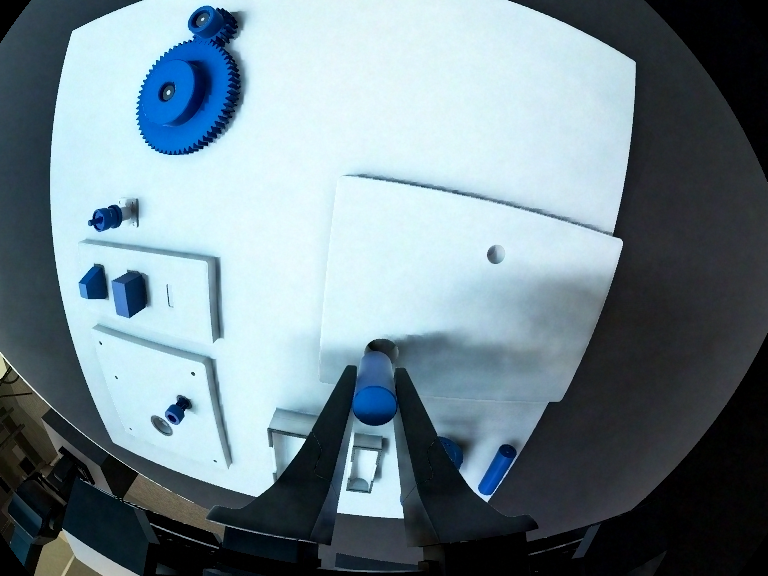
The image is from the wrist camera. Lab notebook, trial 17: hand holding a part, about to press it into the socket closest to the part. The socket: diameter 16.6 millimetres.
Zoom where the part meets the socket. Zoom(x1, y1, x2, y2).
zoom(300, 300, 500, 500)
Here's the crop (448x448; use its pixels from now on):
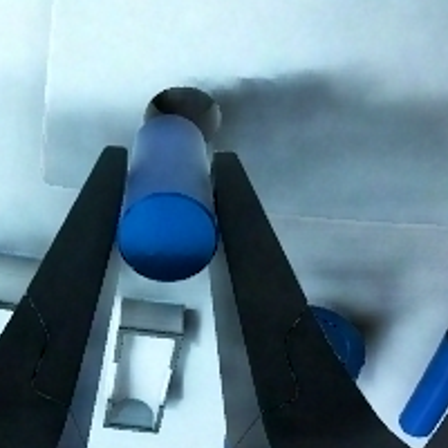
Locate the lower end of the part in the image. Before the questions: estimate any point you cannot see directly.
x=169, y=148
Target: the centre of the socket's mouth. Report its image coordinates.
x=182, y=119
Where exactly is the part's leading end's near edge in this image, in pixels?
x=170, y=113
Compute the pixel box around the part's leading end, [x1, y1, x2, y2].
[133, 113, 204, 181]
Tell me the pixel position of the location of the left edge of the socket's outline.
x=144, y=118
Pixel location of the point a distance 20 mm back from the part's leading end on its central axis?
x=168, y=178
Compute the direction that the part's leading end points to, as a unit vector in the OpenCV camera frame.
[-0.02, -0.05, 1.00]
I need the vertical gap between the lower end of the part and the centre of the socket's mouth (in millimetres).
4
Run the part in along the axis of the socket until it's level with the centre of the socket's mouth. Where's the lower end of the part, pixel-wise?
x=169, y=137
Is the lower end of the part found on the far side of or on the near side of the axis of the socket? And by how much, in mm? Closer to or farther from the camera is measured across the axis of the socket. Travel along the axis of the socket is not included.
5 mm to the far side
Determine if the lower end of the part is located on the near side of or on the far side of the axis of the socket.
Far side
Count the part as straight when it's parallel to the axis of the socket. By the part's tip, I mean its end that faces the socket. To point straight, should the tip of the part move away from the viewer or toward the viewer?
toward
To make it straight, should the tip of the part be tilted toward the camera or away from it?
The tip should be tilted 17.4° toward the camera.
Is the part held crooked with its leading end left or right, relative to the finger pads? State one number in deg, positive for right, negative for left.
0.8
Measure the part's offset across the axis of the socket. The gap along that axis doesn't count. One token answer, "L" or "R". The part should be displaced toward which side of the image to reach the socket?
R
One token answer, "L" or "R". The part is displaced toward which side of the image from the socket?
L
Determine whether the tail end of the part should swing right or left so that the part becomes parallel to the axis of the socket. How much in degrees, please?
0.7° left
